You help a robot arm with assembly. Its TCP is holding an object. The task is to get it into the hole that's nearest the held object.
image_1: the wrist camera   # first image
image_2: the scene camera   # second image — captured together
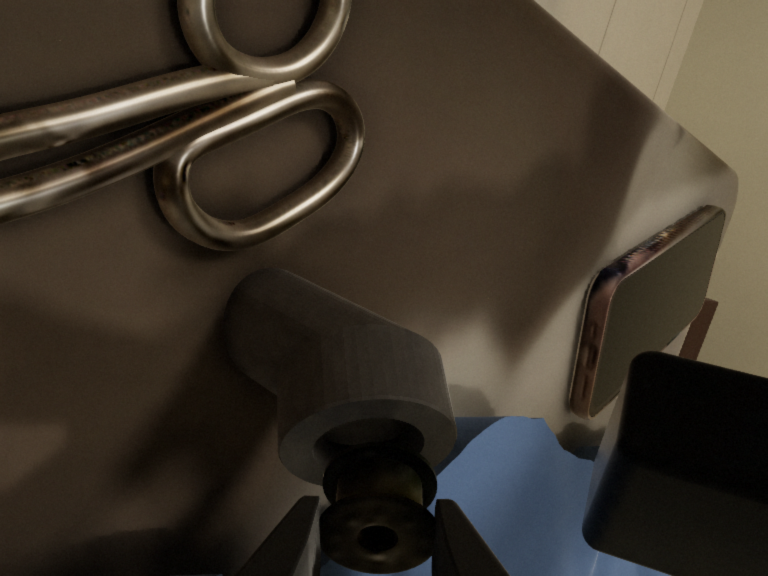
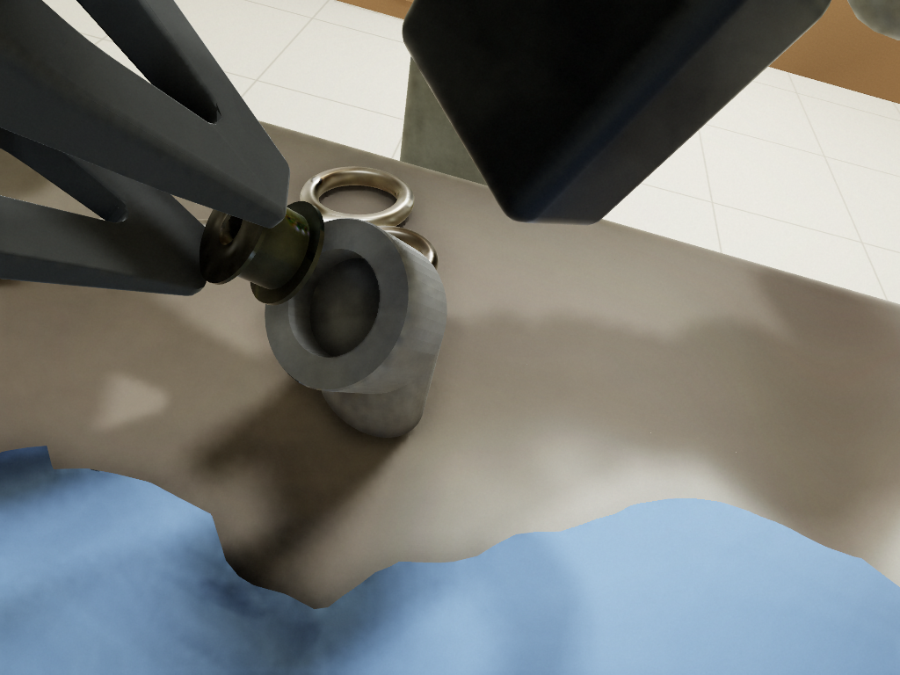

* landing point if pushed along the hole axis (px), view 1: (373, 427)
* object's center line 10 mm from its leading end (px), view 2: (239, 230)
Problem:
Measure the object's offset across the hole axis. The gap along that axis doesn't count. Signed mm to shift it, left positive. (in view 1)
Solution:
1.4 mm
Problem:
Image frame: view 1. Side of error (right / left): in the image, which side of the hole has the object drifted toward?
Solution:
Right
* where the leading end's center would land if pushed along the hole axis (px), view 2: (324, 268)
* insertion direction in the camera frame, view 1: [-0.11, -0.74, 0.67]
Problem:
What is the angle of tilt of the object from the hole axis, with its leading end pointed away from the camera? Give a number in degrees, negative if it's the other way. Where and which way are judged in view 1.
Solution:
15
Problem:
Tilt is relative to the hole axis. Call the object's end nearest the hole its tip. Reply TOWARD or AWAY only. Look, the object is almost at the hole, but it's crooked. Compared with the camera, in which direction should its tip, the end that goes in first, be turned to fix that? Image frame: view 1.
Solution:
TOWARD
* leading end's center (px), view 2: (287, 253)
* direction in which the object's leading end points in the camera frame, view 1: [0.03, -0.55, 0.83]
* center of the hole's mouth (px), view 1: (368, 448)
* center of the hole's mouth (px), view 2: (331, 302)
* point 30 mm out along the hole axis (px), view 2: (211, 265)
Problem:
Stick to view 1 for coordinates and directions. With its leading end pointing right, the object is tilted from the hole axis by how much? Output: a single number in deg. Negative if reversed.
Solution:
7
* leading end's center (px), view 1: (379, 482)
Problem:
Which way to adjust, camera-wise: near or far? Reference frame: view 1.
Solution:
Far.
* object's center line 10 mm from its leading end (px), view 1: (377, 529)
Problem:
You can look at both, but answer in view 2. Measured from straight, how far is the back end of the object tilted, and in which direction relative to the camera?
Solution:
16°, away from the camera
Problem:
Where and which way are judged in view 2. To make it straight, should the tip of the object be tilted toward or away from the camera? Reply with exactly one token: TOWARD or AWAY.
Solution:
AWAY
